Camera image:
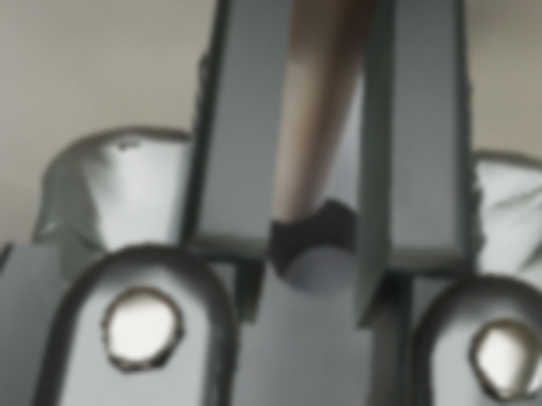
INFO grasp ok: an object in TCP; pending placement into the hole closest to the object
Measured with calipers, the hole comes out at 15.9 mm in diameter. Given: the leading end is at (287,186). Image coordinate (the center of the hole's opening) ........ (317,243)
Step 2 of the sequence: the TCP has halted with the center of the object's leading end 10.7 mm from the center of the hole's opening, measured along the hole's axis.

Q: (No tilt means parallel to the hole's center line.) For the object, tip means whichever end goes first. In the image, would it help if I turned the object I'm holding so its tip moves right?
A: Yes
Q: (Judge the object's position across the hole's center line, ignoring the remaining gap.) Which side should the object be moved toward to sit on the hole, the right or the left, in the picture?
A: right
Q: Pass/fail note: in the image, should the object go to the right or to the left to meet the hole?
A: To the right
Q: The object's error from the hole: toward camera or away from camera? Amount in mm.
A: Away from camera, 4.9 mm.
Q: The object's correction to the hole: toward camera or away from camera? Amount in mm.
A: Toward camera, 4.9 mm.
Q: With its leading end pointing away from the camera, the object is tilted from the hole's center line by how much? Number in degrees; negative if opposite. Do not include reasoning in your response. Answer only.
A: 10
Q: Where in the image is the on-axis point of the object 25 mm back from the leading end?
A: (301,117)
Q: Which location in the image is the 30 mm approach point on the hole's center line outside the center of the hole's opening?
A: (301,143)
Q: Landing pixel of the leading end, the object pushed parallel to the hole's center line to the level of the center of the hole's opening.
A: (294,219)
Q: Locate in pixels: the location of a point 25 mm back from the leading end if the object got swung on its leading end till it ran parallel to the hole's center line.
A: (270,94)
